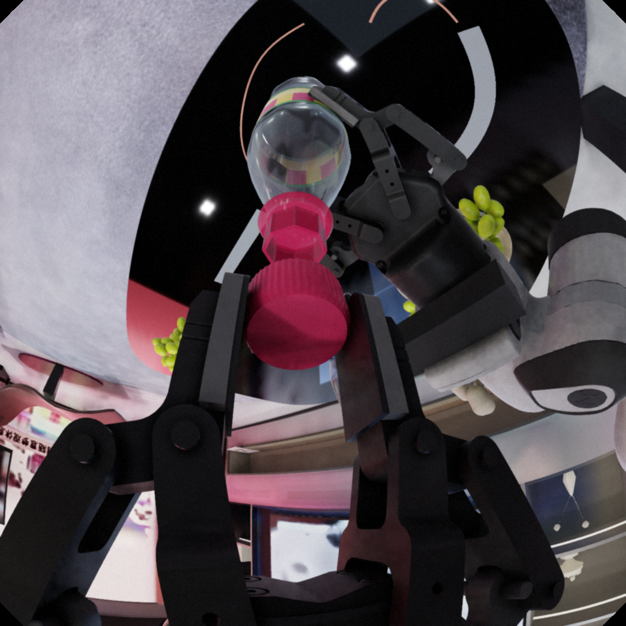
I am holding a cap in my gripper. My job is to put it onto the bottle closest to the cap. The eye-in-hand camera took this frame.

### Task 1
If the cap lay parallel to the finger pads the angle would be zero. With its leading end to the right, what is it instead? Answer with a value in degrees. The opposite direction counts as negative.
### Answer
0
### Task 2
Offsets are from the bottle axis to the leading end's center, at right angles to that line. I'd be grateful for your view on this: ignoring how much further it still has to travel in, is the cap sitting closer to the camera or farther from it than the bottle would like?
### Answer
closer
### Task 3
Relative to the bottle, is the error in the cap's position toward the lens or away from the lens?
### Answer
Toward the lens
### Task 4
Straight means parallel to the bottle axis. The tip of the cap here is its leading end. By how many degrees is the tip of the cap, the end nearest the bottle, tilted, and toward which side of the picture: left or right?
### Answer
3° to the left
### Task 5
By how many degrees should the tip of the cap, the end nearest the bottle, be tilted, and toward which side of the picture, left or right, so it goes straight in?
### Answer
3° to the right
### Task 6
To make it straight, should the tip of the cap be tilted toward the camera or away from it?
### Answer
The tip should be tilted 17° toward the camera.
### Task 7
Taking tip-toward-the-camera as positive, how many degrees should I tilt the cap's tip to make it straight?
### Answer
17 degrees
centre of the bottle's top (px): [294, 250]
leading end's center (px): [294, 301]
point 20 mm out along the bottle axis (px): [293, 290]
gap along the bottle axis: 28.2 mm
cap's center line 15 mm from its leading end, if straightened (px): [293, 344]
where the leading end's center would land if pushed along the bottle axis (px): [295, 241]
